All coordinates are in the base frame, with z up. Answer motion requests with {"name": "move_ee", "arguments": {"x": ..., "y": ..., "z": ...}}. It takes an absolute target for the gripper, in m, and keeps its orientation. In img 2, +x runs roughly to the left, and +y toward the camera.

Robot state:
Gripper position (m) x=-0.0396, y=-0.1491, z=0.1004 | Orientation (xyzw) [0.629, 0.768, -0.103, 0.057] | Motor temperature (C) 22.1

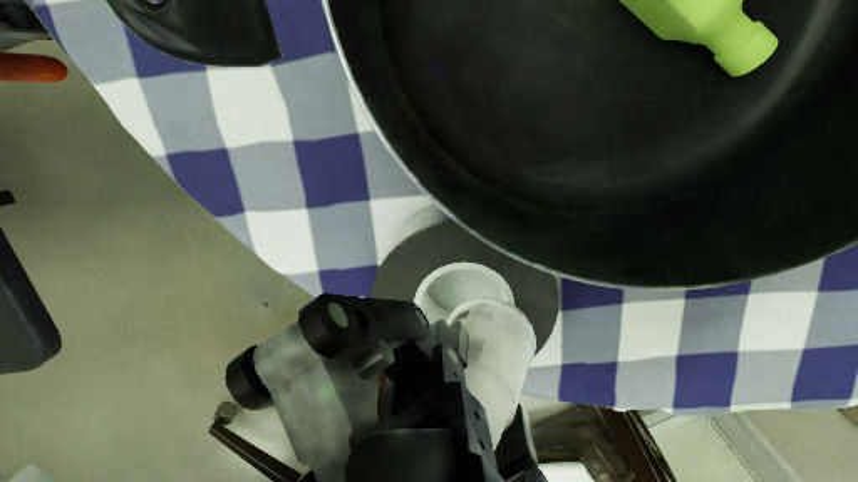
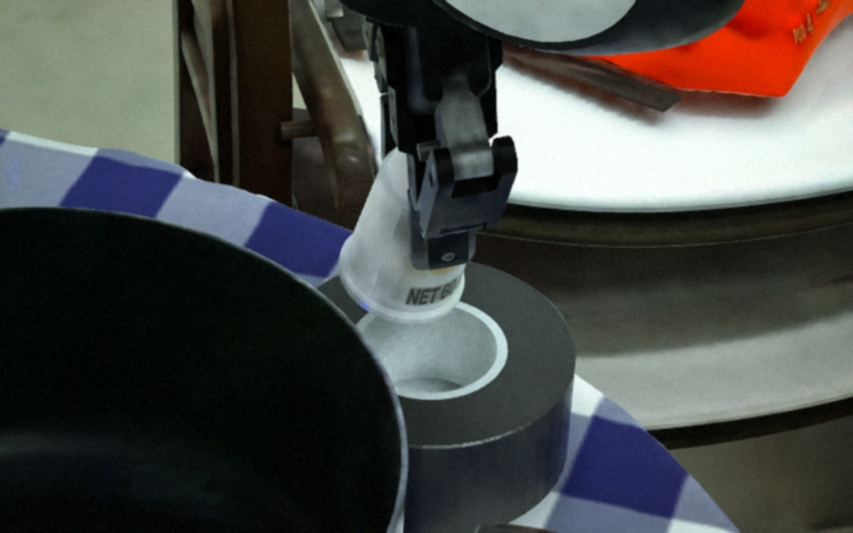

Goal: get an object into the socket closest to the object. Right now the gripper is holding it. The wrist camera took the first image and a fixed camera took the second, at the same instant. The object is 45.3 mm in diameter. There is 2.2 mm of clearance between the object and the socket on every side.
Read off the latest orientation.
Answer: [0.629, 0.768, -0.103, 0.057]

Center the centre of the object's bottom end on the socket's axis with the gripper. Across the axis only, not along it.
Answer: {"name": "move_ee", "arguments": {"x": -0.0503, "y": -0.1436, "z": 0.1004}}
